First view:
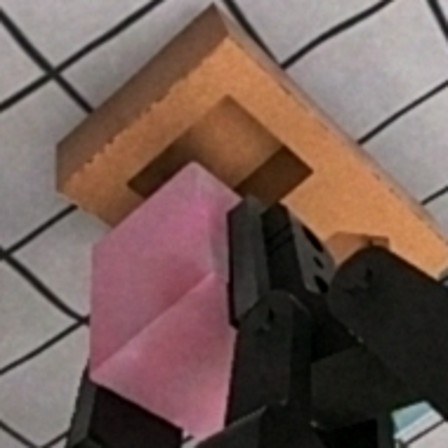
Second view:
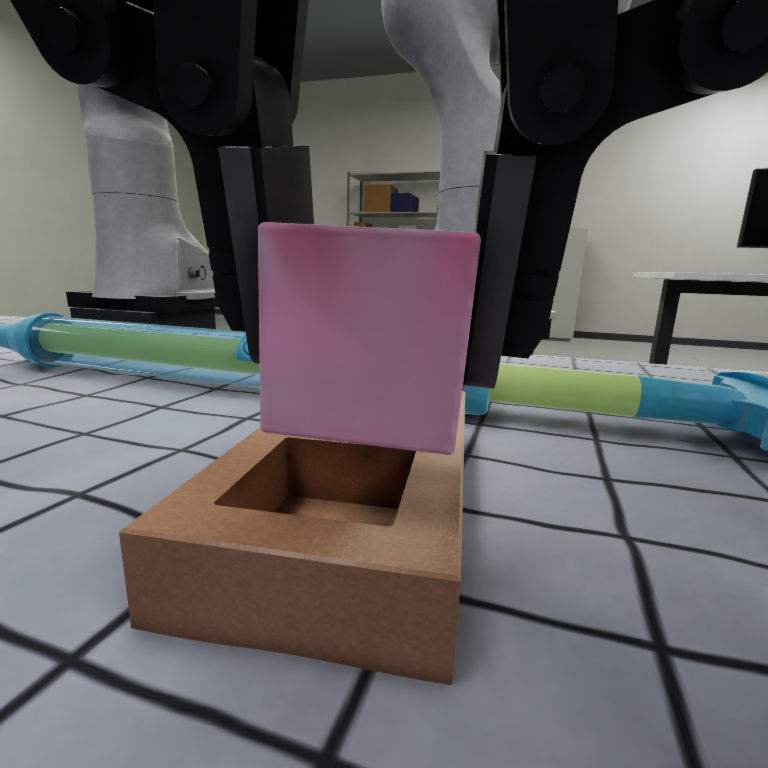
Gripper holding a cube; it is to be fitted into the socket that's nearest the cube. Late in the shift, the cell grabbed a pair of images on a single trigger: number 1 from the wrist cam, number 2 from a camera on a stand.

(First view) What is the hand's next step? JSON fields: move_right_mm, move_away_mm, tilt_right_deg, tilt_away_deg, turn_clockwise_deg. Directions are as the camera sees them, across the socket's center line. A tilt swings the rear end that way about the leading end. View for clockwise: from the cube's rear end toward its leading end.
{"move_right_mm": 11.7, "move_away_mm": -1.2, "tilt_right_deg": 3, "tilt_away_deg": 1, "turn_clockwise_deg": 1}
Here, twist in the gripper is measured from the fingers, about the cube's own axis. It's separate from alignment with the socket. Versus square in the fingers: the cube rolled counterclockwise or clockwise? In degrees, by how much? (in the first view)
0.0°
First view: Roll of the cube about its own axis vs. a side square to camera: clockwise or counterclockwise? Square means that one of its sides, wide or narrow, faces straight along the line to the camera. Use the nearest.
counterclockwise
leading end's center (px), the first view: [192, 241]
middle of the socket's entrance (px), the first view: [222, 178]
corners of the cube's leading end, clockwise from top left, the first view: [88, 247], [193, 157], [290, 235], [191, 314]
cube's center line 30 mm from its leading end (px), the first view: [211, 347]
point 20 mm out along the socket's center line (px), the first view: [240, 230]
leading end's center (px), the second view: [373, 410]
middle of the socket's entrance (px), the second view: [329, 473]
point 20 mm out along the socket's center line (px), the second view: [329, 387]
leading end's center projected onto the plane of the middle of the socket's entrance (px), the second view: [371, 487]
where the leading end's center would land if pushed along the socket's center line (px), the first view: [180, 195]
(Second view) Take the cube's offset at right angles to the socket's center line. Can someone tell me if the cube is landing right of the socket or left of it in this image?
It's landing right of it.
